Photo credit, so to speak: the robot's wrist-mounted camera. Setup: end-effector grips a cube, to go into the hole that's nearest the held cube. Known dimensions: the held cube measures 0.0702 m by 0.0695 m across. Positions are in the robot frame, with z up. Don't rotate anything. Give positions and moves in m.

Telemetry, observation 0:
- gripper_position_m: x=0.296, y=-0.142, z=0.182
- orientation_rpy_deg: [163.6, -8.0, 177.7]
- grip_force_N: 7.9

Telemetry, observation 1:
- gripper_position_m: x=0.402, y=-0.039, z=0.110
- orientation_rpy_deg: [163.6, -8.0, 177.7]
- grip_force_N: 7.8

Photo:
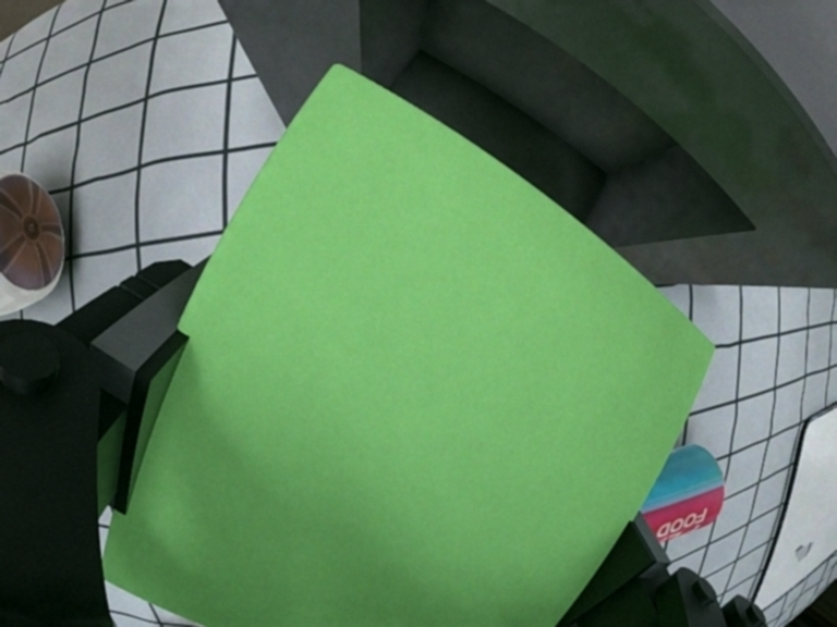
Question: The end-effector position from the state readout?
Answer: x=0.402, y=-0.039, z=0.110
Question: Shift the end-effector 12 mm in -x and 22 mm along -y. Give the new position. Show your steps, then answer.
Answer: Now at x=0.402, y=-0.039, z=0.110
Move by x=-0.012, y=-0.022, z=0.000
x: 0.402 - 0.012 = 0.390
y: -0.039 - 0.022 = -0.061
z: 0.110 + 0.000 = 0.110
=> x=0.390, y=-0.061, z=0.110
